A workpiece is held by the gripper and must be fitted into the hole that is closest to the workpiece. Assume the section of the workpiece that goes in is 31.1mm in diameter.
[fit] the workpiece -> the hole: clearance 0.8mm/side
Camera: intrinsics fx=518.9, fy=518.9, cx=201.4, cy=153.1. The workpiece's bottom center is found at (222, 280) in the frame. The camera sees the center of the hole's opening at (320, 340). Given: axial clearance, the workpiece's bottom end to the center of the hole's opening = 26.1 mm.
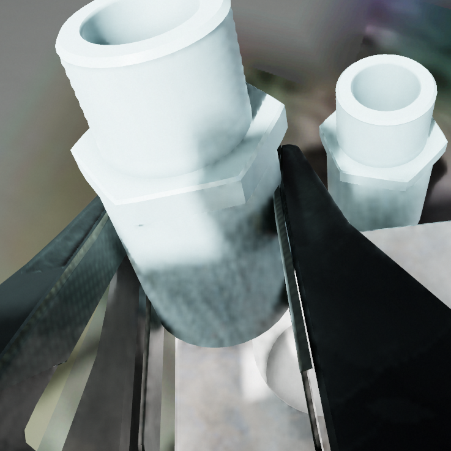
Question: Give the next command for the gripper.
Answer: Swing the workpiece's top 13° to the near side, pivoting on its bottom. Move the workpiece 17.6 mm right and 9.0 mm to the near side. Then push it straight in.
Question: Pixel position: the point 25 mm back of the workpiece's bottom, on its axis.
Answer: (196, 196)
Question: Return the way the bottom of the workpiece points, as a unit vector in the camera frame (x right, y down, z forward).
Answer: [0.21, 0.76, 0.62]
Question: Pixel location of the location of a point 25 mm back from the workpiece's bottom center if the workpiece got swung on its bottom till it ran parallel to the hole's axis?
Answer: (197, 222)
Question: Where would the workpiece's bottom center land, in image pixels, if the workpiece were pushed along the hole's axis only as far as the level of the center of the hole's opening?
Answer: (241, 322)
